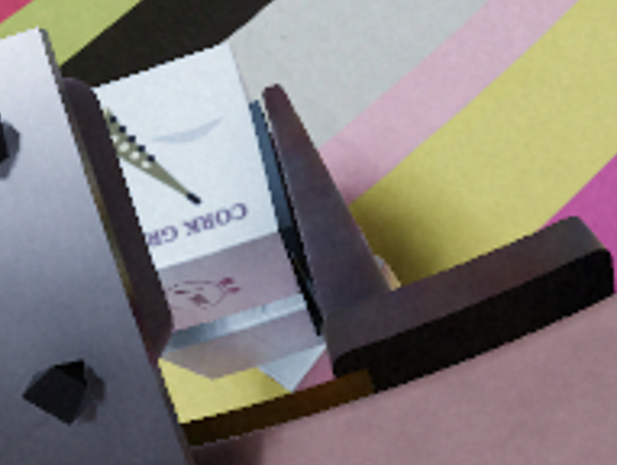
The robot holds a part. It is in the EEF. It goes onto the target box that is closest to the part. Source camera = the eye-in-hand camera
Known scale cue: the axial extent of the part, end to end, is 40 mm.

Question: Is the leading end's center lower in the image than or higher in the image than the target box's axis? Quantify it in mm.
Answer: 0.6 mm lower
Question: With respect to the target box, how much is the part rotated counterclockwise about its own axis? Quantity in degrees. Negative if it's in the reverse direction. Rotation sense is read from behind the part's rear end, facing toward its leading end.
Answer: +1
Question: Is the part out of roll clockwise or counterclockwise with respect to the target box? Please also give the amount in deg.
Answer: 1° counterclockwise
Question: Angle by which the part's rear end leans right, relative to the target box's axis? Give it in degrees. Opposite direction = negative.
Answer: +9
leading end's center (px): [204, 234]
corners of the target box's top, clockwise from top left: [122, 185], [273, 124], [325, 300], [150, 357]
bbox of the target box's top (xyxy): [122, 124, 325, 357]
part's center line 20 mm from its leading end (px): [180, 201]
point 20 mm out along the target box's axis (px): [178, 208]
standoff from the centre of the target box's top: 5.2 mm
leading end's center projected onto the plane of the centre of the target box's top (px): [213, 242]
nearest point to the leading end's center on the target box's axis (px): [206, 232]
